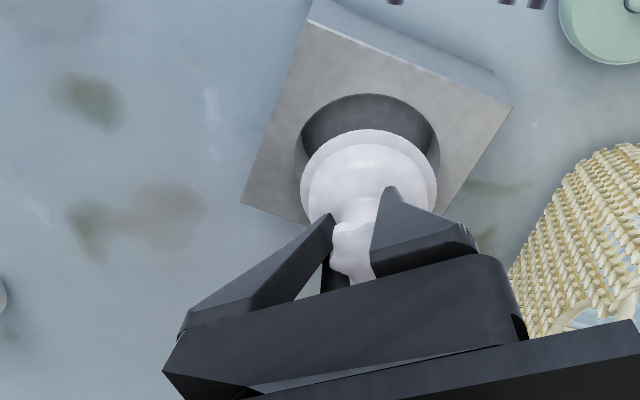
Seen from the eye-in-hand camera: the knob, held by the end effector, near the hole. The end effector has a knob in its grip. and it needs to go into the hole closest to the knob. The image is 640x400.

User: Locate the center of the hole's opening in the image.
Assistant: [366, 162]
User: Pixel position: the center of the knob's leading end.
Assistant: [367, 190]
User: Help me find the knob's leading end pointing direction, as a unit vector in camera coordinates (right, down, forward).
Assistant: [0.08, -0.52, 0.85]
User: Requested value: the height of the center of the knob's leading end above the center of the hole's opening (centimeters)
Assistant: 0.52 cm
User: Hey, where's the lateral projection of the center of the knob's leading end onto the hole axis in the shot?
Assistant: [366, 169]
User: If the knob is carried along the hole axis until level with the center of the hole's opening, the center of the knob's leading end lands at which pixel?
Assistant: [367, 183]
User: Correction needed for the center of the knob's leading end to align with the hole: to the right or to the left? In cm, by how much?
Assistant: left, 0.05 cm
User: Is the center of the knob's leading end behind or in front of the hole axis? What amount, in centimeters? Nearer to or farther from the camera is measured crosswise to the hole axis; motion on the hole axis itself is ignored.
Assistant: behind, 0.96 cm
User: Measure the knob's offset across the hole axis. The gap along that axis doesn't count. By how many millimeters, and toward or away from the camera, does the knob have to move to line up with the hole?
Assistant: 9.6 mm toward the camera.
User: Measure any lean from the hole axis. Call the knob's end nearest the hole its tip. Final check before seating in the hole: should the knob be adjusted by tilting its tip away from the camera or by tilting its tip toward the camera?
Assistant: It should be adjusted by tilting its tip 2° toward the camera.
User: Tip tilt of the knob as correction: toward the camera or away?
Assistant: As correction, the tip should be tilted 2° toward the camera.
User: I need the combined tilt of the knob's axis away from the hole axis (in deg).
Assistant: 2°
